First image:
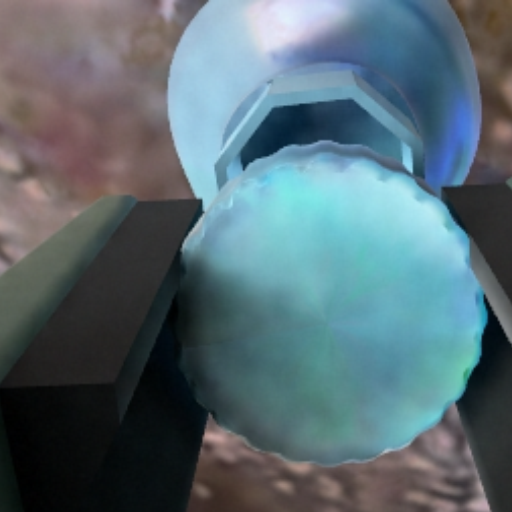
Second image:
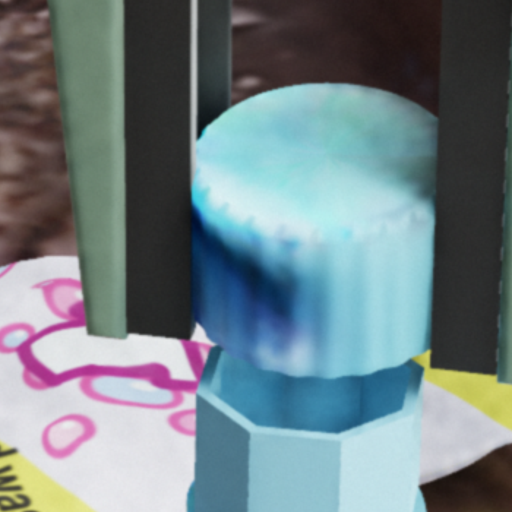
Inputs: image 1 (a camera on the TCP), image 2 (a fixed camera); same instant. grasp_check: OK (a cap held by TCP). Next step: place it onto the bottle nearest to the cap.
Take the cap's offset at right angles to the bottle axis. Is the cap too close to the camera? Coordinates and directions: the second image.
No.
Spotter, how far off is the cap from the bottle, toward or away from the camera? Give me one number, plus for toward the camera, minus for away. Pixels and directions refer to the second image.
-8.2 mm
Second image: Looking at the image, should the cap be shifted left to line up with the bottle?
Yes
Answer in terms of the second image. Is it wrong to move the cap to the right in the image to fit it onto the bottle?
Yes
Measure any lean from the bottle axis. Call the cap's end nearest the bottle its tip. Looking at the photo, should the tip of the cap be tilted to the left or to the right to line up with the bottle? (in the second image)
To the left.
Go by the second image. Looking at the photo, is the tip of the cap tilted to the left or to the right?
To the right.
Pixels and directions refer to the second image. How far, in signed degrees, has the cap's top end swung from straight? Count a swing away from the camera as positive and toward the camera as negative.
-7°
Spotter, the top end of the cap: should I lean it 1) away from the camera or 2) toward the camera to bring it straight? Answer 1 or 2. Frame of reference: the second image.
1
